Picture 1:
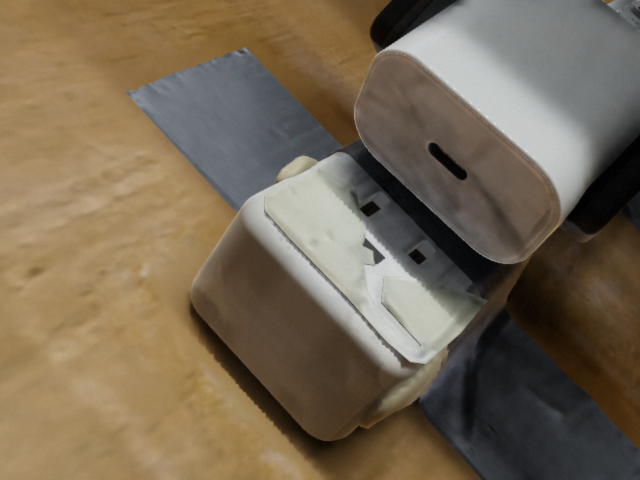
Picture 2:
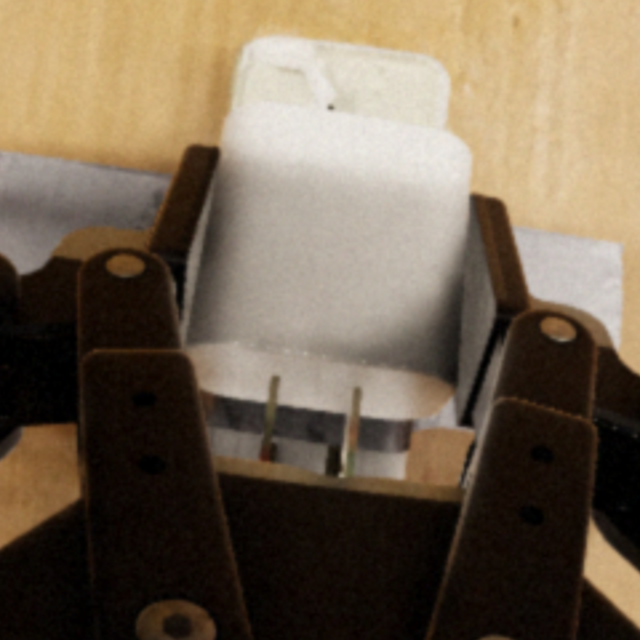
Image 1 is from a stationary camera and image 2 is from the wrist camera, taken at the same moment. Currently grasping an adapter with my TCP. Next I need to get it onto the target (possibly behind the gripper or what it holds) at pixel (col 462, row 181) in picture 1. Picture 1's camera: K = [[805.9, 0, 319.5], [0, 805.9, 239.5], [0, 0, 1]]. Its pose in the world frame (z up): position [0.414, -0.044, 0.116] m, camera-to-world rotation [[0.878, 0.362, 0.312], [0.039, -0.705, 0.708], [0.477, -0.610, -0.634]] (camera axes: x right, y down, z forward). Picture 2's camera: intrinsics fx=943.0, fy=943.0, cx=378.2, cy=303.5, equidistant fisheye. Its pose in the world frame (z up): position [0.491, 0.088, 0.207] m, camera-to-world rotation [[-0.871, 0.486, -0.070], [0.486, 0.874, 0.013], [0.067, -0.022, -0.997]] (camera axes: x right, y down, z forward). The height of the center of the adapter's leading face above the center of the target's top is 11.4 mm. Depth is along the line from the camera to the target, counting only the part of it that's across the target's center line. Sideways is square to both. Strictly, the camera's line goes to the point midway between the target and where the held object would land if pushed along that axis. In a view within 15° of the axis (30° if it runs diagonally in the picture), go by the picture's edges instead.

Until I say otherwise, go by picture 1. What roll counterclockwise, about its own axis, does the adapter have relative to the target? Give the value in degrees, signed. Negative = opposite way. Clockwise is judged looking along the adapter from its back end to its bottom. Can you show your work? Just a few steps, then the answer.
Across its bottom, its midline runs from (425, 94) to (551, 206)
Matched to the target, that would run from (424, 94) to (551, 205)
So it's rolled about 1° clockwise
Answer: -1
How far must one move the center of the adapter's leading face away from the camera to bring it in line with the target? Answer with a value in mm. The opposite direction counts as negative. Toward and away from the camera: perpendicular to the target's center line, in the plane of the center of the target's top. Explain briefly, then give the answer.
Bottom at (486, 148), target at (462, 181)
Gap along the axis ≈ 11.4 mm
Pushed straight on, it lands at (453, 185)
Its miss has a component of 9.1 px closer to the camera
Scale that way ≈ 2.4 px/mm
Offset = 9.1 / 2.4 = 3.8 mm
Answer: 3.8
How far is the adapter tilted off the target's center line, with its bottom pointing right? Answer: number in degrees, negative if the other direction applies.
6
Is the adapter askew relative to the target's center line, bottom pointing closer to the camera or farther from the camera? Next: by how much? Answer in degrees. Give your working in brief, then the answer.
If it were straight, the adapter would be seen about 63° from end-on
It's seen about 43° from end-on
Its back end leans 63 - 43 = 20° closer to the camera, so its bottom points farther from the camera
Answer: 20° farther
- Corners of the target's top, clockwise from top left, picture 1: (339, 148), (446, 95), (566, 210), (484, 293)
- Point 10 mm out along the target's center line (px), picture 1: (491, 149)
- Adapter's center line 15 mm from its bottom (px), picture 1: (518, 101)
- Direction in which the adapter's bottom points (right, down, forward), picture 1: [-0.21, 0.49, 0.85]
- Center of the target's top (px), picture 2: (315, 318)
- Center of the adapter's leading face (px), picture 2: (321, 296)
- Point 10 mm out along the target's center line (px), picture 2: (316, 317)
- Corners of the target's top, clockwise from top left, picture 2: (230, 180), (434, 207), (402, 455), (197, 429)
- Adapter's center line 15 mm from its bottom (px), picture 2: (331, 261)
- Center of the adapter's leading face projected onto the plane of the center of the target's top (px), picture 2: (320, 298)
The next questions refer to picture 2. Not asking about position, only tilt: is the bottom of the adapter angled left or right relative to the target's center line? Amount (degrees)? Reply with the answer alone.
6° left
